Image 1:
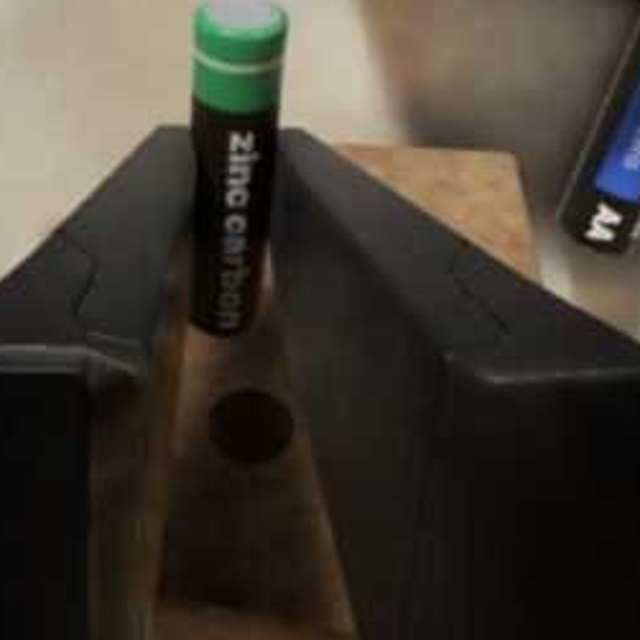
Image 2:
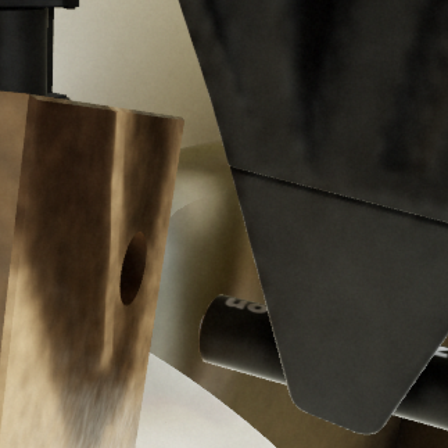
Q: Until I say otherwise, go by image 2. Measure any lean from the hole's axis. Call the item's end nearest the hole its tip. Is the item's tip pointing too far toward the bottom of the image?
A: No
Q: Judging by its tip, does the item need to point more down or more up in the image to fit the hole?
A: down
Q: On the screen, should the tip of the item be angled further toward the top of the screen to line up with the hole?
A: No
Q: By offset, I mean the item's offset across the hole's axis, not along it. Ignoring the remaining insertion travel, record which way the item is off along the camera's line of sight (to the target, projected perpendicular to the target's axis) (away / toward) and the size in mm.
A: Away, 5.8 mm
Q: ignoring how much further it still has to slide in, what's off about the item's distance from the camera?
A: it's too far
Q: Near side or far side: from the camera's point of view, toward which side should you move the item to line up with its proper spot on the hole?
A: Near side
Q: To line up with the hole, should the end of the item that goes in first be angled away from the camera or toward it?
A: toward
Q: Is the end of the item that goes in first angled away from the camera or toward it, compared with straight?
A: away
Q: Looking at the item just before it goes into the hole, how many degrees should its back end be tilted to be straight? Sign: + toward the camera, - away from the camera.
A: -6°
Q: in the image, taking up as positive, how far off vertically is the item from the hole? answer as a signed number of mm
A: -6.1 mm
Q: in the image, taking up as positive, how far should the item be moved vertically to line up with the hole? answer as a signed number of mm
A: +6.1 mm
